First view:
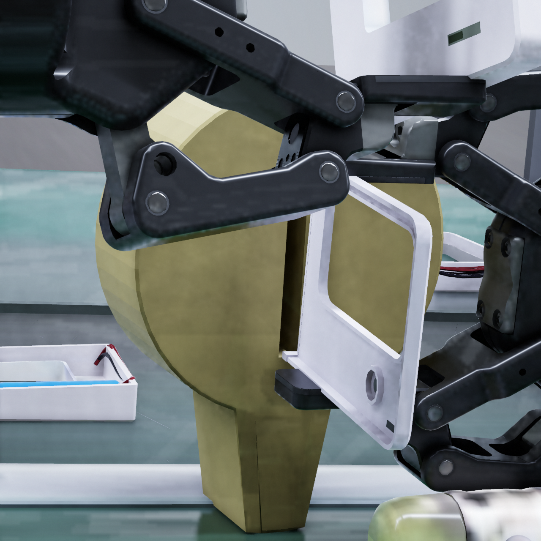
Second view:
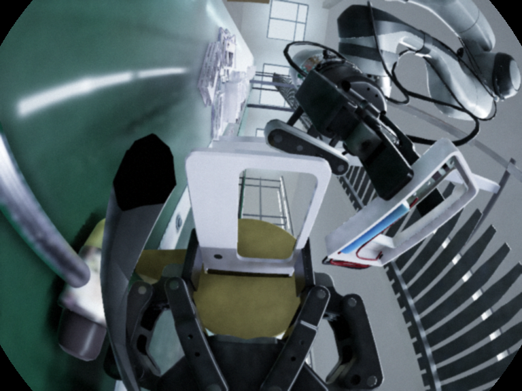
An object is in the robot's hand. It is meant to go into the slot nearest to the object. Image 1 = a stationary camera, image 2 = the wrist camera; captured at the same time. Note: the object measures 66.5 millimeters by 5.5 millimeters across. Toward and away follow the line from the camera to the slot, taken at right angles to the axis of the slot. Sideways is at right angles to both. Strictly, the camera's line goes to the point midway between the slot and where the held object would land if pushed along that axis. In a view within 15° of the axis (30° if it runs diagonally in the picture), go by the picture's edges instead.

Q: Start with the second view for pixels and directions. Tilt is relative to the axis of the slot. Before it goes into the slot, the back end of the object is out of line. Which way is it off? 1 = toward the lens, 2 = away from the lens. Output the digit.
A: 2
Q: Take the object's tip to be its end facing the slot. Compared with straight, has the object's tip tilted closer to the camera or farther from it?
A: Closer to the camera.
